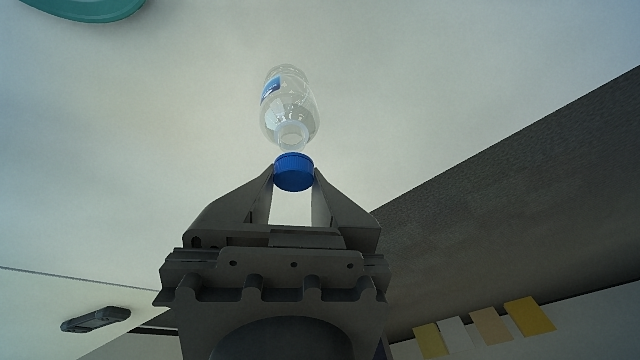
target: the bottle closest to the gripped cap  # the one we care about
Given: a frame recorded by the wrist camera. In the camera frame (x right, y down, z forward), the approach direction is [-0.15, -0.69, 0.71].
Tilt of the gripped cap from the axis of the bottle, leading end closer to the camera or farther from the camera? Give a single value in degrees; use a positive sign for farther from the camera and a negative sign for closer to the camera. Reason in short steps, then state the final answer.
Leading end at (294, 165)
10 mm back along its center line: (293, 176)
If it were straight, that would be at (294, 174)
The difference has a component of 1.8 px farther from the camera
At about 1.01 px/mm, that's 1.8 / 1.01 = 1.8 mm
Its tail end leans asin(1.8 / 10) = 10° that way, so its leading end points closer to the camera
So: -10
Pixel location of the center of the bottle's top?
(292, 143)
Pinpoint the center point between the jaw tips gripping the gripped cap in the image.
(295, 173)
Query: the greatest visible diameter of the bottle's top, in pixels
28
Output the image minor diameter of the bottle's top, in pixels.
23
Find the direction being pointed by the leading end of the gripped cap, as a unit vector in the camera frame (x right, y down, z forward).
[-0.05, -0.82, 0.58]
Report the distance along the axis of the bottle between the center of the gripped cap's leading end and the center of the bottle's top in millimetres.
32.2 mm
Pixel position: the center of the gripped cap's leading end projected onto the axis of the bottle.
(294, 167)
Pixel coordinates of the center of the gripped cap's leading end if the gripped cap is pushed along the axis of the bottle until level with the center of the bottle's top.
(292, 141)
